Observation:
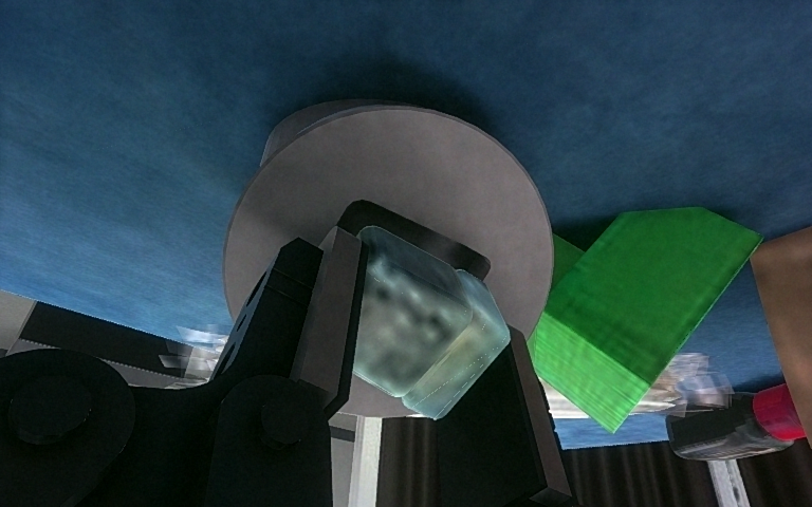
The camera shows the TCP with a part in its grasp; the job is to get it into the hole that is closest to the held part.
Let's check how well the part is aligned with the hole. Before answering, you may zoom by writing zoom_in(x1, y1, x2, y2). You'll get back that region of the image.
zoom_in(100, 40, 500, 440)
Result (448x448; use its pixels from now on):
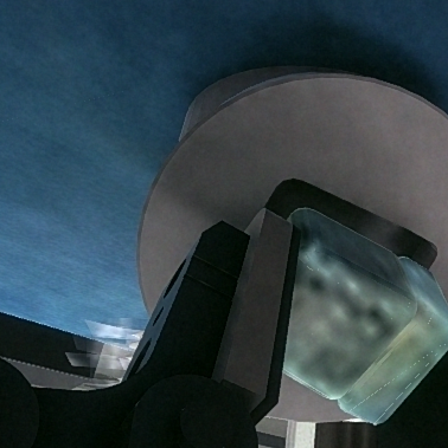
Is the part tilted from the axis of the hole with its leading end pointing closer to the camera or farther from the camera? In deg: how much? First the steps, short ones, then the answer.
Leading end at x=335, y=281
20 mm back along its center line: x=348, y=340
If it were straight, that would be at x=348, y=329
The difference has a component of 10.8 px farther from the camera
At about 5.39 px/mm, that's 10.8 / 5.39 = 2.0 mm
Its tail end leans asin(2.0 / 20) = 6° that way, so its leading end points closer to the camera
Final answer: Closer, 6°
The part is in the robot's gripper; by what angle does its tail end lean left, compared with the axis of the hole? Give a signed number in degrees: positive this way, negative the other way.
2
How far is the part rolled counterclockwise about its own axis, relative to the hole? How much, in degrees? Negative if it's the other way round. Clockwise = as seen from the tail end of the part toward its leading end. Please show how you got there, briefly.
Across its leading end, its midline runs from x=299, y=326 to x=373, y=233
Matched to the hole, that would run from x=303, y=328 to x=369, y=230
So it's rolled about 4° clockwise
Final answer: -4
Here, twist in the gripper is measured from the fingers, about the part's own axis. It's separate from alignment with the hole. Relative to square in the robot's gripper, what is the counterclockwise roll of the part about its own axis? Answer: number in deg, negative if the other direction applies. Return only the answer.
-1
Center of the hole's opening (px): x=330, y=268
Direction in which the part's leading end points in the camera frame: [-0.12, -0.41, 0.90]
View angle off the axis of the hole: 22°
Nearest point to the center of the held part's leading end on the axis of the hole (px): x=334, y=280
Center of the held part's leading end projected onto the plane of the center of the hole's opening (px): x=331, y=268
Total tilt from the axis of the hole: 6°
